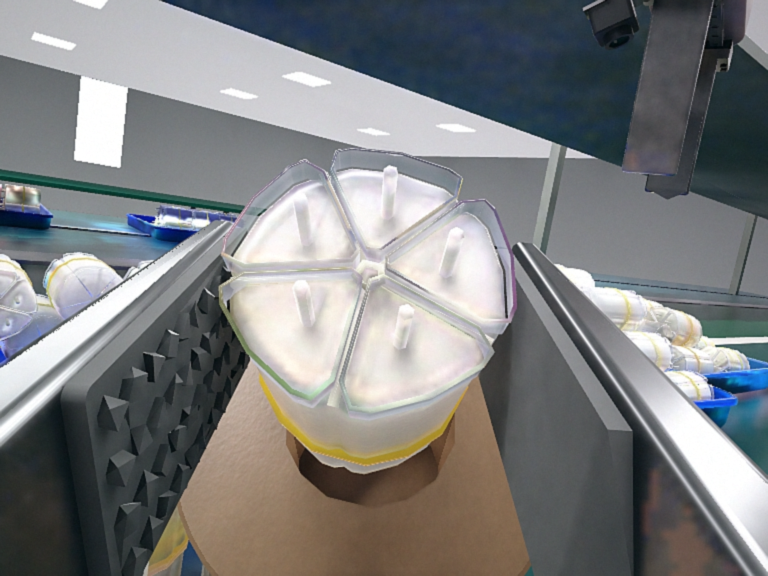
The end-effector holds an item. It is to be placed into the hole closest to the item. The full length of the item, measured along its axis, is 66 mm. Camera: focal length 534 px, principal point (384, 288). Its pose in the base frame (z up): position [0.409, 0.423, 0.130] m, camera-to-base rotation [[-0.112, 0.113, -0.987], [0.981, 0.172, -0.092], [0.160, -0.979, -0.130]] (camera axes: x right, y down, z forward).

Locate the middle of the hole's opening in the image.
(370, 418)
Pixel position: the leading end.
(364, 388)
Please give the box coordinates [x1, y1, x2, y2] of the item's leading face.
[282, 314, 444, 474]
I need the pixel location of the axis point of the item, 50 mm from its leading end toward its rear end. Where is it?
(368, 292)
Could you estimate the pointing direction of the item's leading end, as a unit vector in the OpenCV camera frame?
[-0.04, 0.45, 0.89]
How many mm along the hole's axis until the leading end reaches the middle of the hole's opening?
15.4 mm
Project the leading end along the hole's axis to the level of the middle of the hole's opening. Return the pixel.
(363, 417)
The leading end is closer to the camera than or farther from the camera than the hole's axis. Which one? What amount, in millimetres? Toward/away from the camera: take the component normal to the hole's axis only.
farther, 0.3 mm
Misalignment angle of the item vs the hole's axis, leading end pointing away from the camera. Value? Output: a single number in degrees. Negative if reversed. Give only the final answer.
+12
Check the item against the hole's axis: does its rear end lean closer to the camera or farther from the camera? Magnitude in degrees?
closer, 12 degrees
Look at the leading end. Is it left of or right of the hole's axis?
left
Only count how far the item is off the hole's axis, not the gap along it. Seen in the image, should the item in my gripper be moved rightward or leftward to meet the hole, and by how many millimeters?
Rightward, 1.7 mm
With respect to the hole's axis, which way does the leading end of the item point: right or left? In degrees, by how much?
left, 1 degree
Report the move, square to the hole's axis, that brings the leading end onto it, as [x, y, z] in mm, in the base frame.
[0.0, 1.7, 0.0]
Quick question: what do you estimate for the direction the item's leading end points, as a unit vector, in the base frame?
[-0.82, -0.05, -0.57]
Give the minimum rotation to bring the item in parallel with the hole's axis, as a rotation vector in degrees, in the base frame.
[2, -12, -2]
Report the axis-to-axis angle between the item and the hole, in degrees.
12 degrees
